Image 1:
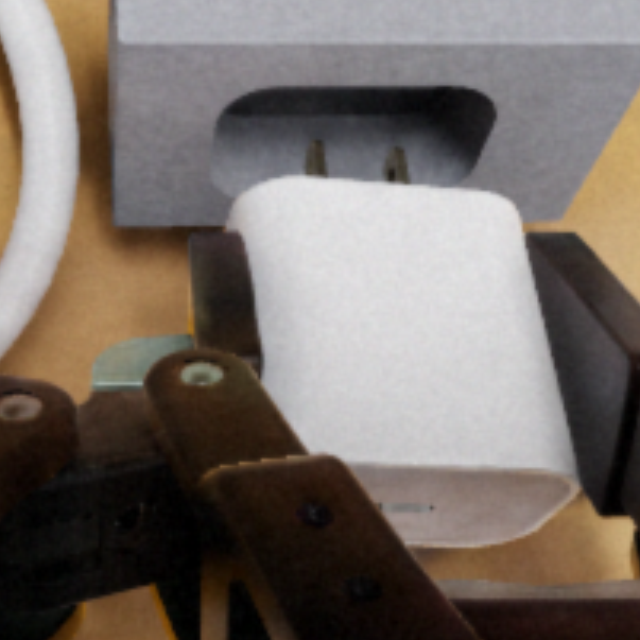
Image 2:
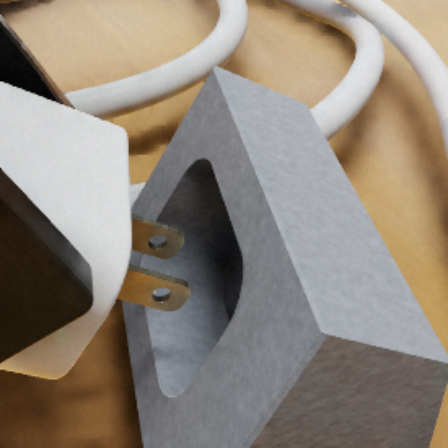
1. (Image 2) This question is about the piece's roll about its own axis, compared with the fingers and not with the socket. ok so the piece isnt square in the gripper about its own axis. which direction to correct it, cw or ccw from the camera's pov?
ccw
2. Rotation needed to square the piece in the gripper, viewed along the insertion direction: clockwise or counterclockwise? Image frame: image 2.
Counterclockwise
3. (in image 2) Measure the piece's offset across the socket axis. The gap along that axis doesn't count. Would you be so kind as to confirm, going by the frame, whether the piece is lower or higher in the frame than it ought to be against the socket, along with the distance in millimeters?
Lower, 0.7 mm
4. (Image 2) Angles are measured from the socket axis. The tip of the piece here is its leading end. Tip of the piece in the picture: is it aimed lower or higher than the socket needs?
lower
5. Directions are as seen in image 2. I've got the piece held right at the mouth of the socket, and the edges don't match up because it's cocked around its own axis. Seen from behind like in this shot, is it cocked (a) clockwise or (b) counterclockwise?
a
